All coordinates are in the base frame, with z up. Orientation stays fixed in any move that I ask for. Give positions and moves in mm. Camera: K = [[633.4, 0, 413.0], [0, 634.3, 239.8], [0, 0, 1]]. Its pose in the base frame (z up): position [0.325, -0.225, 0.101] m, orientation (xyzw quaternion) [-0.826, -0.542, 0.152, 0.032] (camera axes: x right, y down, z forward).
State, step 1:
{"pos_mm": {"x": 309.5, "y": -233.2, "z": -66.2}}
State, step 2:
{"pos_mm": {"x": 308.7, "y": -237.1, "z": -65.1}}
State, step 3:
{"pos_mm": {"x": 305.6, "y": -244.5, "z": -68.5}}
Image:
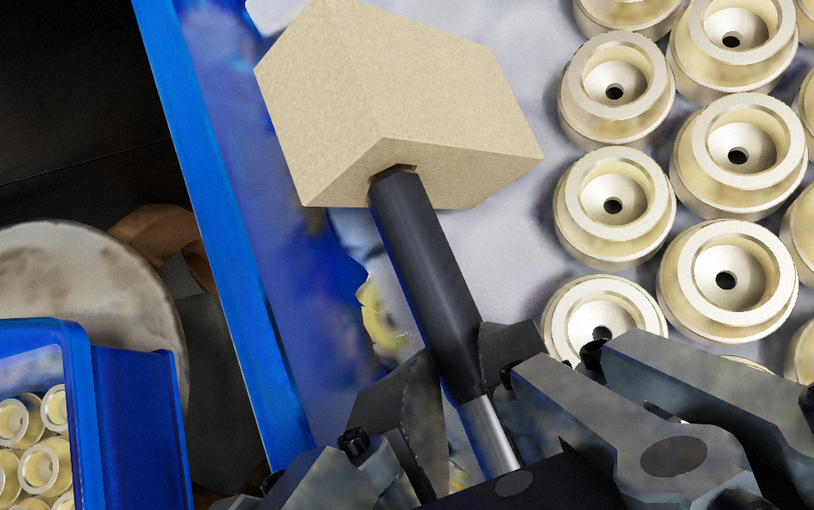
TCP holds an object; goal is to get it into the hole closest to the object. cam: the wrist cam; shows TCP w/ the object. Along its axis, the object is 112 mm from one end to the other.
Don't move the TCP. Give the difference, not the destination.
{"x": 0.0, "y": 0.0, "z": 0.0}
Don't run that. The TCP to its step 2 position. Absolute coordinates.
{"x": 308.7, "y": -237.1, "z": -65.1}
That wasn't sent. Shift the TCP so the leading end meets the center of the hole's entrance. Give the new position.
{"x": 304.4, "y": -244.1, "z": -70.5}
